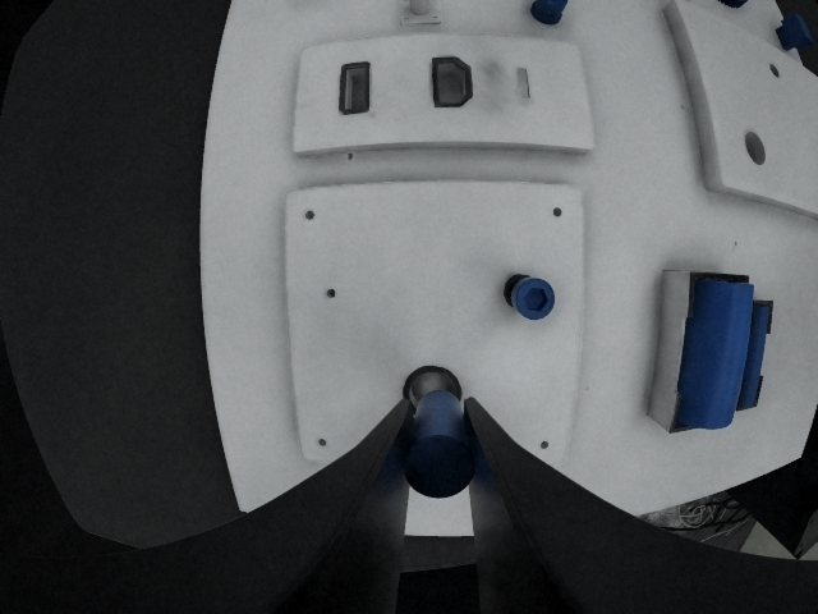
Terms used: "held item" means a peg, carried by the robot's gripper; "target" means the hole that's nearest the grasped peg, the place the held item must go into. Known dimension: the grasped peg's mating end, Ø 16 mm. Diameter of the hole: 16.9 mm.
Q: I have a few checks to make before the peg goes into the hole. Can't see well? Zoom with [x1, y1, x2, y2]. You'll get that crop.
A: [300, 340, 540, 580]
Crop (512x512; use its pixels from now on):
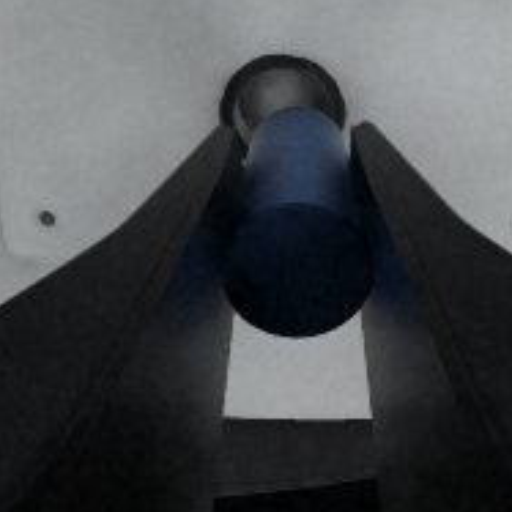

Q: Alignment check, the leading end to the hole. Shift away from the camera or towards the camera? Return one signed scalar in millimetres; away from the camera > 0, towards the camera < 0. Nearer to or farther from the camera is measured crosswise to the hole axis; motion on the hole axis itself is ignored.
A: -4.0

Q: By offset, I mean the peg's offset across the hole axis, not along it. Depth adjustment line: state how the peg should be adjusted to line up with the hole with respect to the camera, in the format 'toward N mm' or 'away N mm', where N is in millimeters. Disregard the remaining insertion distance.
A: toward 4.0 mm

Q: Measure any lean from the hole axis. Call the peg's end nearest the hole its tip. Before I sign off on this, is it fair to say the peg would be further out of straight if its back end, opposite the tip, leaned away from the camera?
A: No

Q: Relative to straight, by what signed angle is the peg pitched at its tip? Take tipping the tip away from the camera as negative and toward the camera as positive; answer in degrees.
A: -9°

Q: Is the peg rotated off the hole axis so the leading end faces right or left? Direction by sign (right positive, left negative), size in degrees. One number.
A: 1

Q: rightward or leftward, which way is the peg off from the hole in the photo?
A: rightward

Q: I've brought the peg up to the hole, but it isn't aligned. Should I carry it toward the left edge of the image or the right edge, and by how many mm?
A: The left edge, 2.7 mm
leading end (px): [297, 151]
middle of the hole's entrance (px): [282, 115]
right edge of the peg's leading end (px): [345, 152]
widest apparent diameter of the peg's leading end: 96 px
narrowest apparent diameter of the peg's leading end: 91 px
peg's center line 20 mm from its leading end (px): [296, 187]
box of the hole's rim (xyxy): [233, 68, 332, 159]
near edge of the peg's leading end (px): [299, 105]
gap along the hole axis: 6.5 mm
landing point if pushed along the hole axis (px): [297, 136]
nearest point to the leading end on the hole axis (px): [282, 129]
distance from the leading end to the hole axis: 4.9 mm
